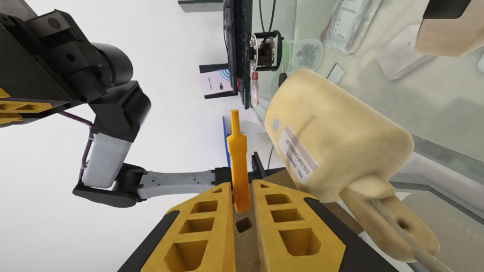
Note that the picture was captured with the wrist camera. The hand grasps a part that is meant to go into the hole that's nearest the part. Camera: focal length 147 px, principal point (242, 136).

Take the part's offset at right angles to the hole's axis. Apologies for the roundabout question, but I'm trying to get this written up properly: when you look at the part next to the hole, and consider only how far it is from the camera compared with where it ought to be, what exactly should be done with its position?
Move it farther from the camera
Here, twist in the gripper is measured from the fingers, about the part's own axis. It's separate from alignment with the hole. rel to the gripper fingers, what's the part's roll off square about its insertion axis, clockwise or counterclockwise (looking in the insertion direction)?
counterclockwise
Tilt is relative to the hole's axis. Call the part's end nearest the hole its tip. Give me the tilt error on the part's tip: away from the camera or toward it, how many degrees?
Toward the camera, 3°
